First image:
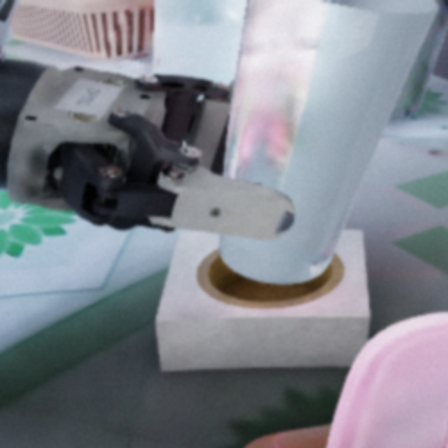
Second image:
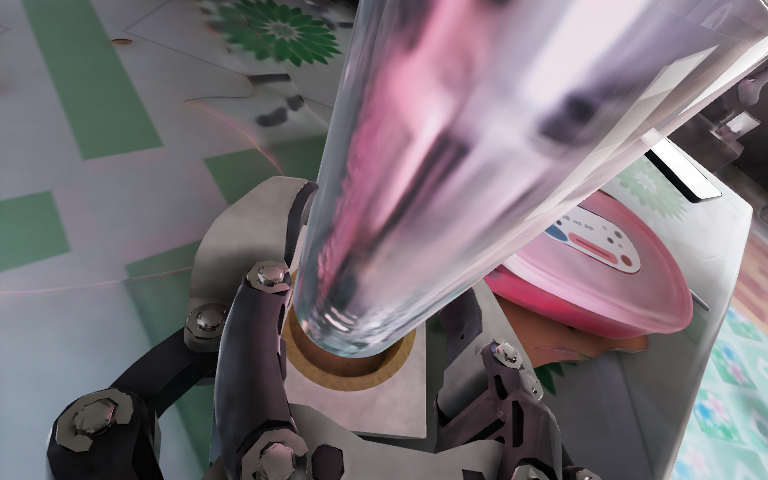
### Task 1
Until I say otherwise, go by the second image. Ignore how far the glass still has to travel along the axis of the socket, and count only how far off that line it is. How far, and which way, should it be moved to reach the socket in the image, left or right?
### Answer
2.4 mm right
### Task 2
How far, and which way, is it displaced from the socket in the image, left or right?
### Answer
2.4 mm left
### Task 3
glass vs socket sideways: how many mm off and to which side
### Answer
2.4 mm, left
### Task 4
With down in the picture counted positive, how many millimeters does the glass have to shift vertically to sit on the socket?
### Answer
1.7 mm
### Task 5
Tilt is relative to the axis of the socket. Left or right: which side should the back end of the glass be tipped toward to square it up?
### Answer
Left
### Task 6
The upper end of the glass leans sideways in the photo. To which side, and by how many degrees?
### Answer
Right, 5°
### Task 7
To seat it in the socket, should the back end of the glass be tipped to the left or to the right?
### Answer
left
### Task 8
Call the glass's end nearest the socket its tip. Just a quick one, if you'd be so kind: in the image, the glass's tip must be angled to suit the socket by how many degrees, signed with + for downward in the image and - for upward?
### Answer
-8°
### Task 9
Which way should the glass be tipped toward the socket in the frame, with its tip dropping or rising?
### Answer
rising
